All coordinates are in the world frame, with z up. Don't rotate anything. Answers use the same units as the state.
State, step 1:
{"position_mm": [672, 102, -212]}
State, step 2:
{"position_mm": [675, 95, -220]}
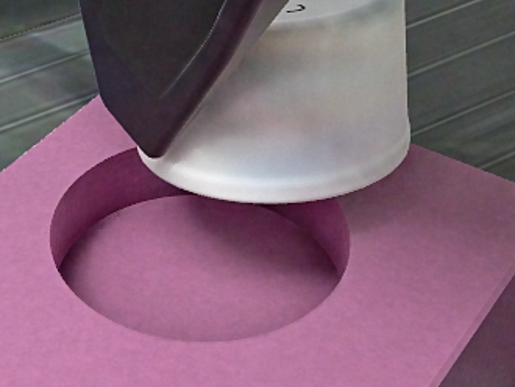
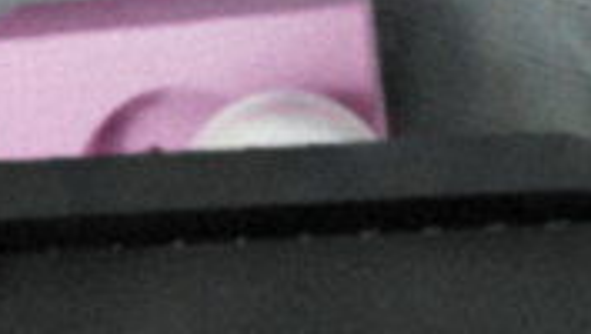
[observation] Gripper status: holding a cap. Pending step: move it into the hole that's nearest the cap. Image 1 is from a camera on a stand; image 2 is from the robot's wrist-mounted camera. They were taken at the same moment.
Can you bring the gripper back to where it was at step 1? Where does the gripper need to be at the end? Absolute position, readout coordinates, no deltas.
[672, 102, -212]
